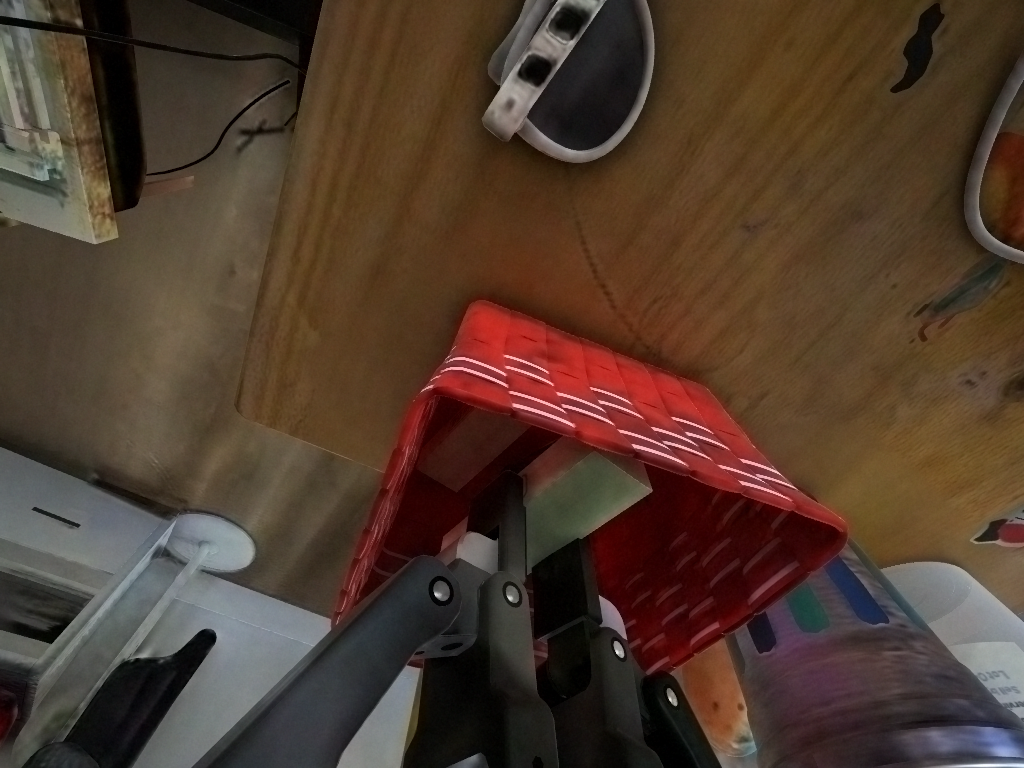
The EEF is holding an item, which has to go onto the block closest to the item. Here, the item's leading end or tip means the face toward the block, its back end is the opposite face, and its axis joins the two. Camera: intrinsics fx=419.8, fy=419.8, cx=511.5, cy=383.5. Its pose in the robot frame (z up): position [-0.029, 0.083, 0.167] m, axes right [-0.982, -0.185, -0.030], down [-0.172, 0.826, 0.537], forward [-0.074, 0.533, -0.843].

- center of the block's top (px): (482, 437)
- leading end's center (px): (533, 498)
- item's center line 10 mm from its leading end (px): (534, 522)
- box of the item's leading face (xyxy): [442, 414, 641, 562]
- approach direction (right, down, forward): [0.03, -0.54, 0.84]
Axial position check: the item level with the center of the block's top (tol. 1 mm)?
no
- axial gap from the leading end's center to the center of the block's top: 47.9 mm
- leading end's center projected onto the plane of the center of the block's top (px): (532, 415)
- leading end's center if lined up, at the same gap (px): (470, 522)
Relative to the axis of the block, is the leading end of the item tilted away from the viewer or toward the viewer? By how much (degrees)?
toward, 0.7°
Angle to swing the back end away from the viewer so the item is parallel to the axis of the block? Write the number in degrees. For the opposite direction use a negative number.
-0.7
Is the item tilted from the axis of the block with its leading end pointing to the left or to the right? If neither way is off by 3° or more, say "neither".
neither
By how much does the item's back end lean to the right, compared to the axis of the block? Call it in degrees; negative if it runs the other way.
0.3
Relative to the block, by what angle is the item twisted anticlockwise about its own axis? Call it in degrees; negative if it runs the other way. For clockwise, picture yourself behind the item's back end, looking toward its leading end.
0.6
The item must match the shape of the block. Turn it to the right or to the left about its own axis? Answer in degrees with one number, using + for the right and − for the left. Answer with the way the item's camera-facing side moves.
0.6
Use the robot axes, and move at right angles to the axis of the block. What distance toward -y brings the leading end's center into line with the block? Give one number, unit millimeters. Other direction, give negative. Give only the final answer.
-17.2
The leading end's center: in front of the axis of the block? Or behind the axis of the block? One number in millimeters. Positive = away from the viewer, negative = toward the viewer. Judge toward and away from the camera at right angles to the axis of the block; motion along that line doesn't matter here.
-14.6
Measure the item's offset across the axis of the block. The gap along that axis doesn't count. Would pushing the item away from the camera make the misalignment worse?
No
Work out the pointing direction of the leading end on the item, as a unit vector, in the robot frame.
[0.01, -0.01, -1.00]
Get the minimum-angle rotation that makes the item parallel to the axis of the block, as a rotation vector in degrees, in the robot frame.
[1, 0, 0]
